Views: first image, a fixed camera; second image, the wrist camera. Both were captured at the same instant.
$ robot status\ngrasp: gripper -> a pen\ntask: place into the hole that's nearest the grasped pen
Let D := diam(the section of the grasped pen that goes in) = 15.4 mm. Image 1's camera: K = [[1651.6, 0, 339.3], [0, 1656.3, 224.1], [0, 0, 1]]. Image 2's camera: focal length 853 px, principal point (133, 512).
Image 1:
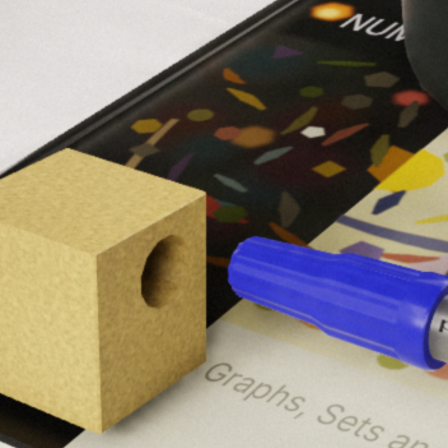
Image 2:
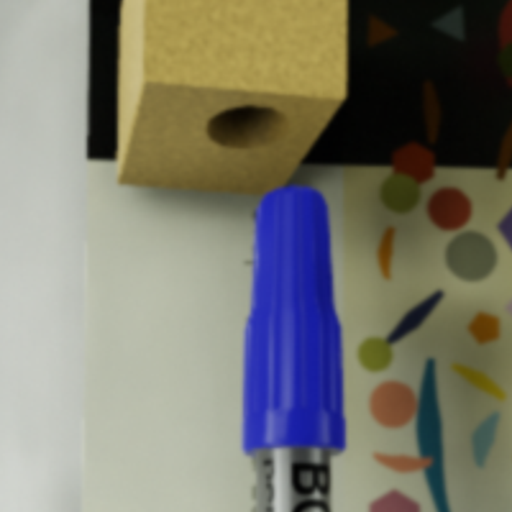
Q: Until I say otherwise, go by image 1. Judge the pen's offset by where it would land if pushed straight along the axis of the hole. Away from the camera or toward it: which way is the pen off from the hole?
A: away
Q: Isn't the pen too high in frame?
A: Yes
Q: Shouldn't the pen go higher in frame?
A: No
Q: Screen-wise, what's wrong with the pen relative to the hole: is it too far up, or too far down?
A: It's too far up on the screen.
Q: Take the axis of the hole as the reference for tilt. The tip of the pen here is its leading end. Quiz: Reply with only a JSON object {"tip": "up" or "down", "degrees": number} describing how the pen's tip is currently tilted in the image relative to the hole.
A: {"tip": "down", "degrees": 2}
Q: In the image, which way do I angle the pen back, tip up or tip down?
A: Tip up
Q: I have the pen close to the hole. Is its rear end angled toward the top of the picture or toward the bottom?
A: Top
